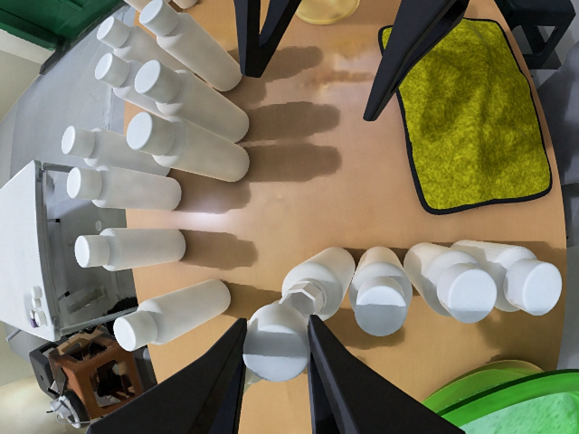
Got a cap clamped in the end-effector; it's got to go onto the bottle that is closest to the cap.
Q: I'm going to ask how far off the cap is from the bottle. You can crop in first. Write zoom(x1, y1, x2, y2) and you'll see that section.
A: zoom(230, 240, 370, 380)
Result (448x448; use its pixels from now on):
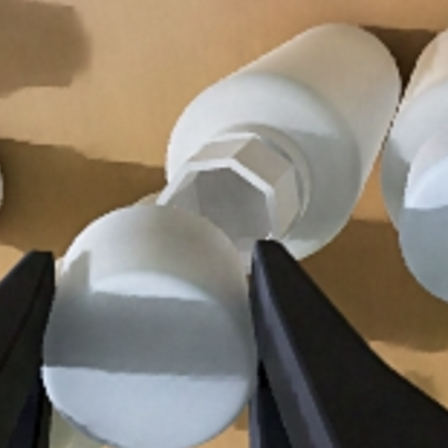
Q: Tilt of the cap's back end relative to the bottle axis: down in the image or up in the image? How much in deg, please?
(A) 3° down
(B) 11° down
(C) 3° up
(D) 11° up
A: A
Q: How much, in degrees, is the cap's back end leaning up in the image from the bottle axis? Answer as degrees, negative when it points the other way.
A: -3
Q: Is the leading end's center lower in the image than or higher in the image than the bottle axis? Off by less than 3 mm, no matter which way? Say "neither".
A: Lower
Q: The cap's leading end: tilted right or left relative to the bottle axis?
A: Left
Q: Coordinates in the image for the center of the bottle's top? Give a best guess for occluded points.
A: [218, 218]
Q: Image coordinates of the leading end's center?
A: [153, 288]
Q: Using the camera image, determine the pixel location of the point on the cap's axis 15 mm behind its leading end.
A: [150, 341]
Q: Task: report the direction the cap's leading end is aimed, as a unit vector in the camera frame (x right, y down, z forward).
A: [-0.01, -0.05, 1.00]
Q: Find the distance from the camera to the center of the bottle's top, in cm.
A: 14.1 cm
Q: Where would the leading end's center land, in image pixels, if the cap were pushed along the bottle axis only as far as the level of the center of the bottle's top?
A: [195, 244]
